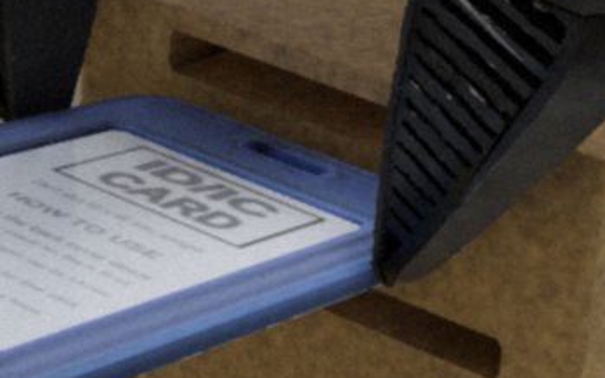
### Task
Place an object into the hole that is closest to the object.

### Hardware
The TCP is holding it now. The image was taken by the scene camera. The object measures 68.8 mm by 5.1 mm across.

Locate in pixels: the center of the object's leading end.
(314, 164)

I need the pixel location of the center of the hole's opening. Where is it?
(337, 111)

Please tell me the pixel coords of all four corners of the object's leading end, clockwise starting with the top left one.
(172, 94), (470, 209), (465, 239), (169, 122)

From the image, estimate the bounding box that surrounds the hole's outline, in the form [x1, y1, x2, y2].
[168, 27, 523, 201]

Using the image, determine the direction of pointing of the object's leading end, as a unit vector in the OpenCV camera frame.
[0.52, -0.22, 0.82]

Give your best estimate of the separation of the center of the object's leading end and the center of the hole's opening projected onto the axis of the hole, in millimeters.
5.7

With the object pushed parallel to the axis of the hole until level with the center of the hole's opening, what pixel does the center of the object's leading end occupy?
(336, 154)

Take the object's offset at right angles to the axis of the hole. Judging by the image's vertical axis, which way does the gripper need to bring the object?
Up

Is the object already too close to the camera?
No

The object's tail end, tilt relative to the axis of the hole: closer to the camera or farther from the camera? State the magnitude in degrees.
4° closer

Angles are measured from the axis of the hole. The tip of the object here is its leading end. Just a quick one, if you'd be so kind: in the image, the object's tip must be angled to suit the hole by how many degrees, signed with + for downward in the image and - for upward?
-5°
